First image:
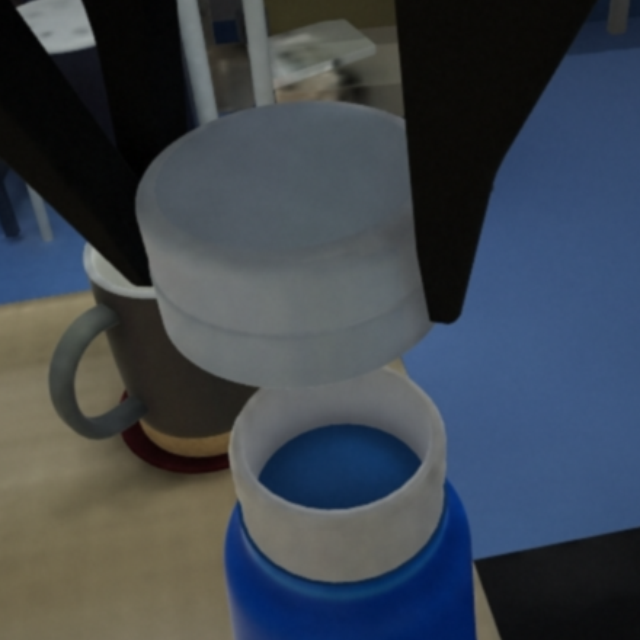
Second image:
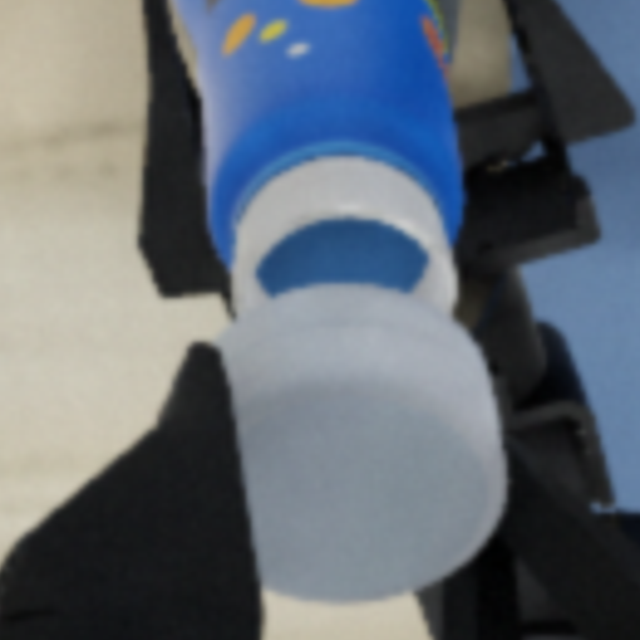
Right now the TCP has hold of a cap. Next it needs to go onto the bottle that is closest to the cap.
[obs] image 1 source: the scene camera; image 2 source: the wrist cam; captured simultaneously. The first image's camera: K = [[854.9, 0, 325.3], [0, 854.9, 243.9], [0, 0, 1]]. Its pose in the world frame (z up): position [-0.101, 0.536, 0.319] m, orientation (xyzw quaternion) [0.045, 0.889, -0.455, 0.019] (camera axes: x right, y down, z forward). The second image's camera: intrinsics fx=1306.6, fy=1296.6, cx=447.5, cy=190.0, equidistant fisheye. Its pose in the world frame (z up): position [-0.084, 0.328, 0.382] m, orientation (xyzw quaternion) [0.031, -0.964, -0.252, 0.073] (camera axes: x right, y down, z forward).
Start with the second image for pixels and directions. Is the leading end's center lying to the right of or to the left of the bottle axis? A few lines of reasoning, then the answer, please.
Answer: Leading end at (341,403), bottle at (345,299)
Gap along the axis ≈ 28.6 mm
Pushed straight on, it lands at (330,288)
Its miss has a component of 14.0 px left
Scale that way ≈ 6.43 px/mm
Offset = 14.0 / 6.43 = 2.2 mm
Final answer: Left
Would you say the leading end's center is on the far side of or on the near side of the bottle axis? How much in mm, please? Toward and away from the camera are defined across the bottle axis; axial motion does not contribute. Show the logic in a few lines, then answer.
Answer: The second image: leading end at (341,403), bottle at (345,299)
The first image: leading end at (304,287), bottle at (336,431)
Let g be the gap along the axis, d the offset away from the second image's camera, and s the offset to the right in the second image
s ≈ -2.2 mm
In the second image it looks 14.2 mm out along the axis: 0.56 g + 0.83 d + 0.01 s = 14.2
In the first image it looks 20.6 mm out along the axis: 0.67 g - 0.74 d + 0.1 s = 20.6
Solving: g = 28.7 mm, d = -2.2 mm
Final answer: Near side, 2.2 mm
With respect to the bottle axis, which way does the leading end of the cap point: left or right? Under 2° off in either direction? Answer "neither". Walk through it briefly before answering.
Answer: Leading end at (341,403)
20 mm back along its center line: (348,503)
If it were straight, that would be at (350,502)
The difference has a component of 2.6 px left
At about 8.01 px/mm, that's 2.6 / 8.01 = 0.3 mm
Its back end leans asin(0.3 / 20) = 1° that way, so its leading end points right
Final answer: neither
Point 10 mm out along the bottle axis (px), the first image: (331,387)
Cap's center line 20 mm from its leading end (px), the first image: (288,168)
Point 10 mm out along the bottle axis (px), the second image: (349,337)
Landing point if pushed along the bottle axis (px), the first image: (320,423)
